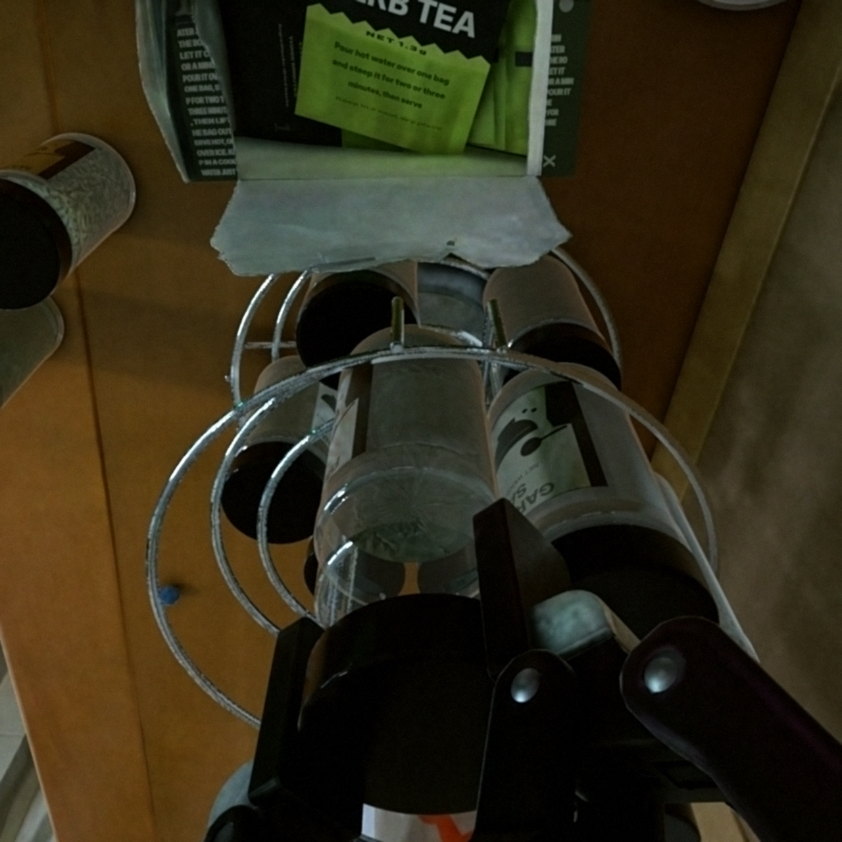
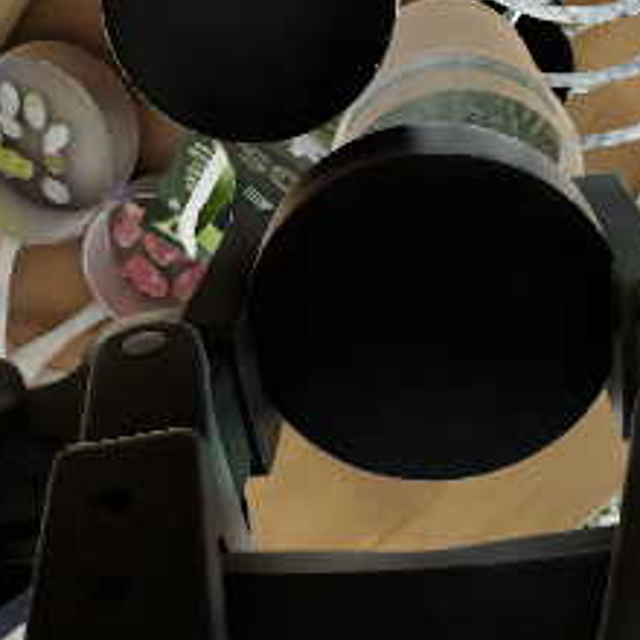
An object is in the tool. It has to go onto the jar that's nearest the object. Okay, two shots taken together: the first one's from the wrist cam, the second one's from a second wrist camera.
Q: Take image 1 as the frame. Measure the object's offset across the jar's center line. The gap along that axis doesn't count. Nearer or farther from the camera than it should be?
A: nearer
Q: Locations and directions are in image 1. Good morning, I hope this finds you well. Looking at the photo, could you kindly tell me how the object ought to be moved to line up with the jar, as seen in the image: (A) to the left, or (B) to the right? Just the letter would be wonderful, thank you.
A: A
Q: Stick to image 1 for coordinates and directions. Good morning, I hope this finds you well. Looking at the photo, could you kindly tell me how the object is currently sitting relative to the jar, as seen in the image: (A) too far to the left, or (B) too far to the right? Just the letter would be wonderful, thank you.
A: B
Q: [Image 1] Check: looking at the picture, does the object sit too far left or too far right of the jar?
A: Too far right
